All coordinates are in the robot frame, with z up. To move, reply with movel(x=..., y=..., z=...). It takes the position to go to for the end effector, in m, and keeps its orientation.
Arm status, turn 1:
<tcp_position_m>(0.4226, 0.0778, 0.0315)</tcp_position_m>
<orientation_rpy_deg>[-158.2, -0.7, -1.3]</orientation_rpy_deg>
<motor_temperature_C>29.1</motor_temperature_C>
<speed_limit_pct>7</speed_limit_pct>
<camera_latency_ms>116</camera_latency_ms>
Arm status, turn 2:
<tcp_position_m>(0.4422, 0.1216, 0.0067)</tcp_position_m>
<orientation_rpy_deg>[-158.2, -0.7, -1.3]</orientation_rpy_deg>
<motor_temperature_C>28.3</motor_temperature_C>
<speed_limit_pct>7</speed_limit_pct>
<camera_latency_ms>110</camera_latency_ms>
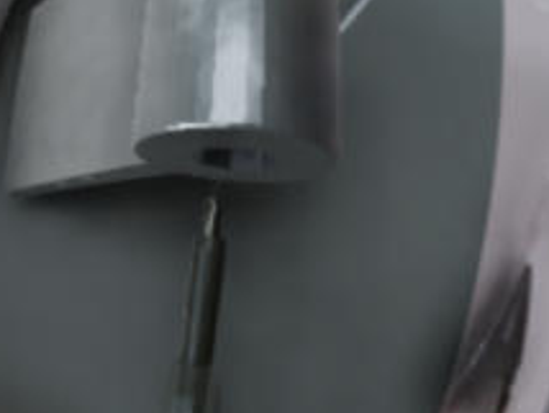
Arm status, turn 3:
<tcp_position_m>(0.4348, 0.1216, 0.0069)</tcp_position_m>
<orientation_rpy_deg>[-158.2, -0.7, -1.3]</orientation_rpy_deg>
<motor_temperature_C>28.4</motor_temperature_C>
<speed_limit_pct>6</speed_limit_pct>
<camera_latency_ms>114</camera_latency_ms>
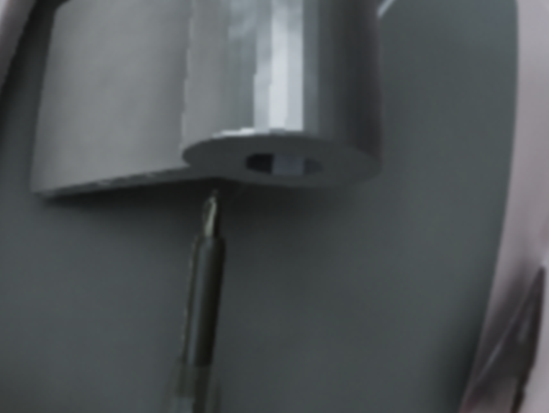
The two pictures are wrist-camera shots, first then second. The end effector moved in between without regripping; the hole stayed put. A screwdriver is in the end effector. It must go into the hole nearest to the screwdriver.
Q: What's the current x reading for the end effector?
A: 0.4348 m

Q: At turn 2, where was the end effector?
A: (0.4422, 0.1216, 0.0067)
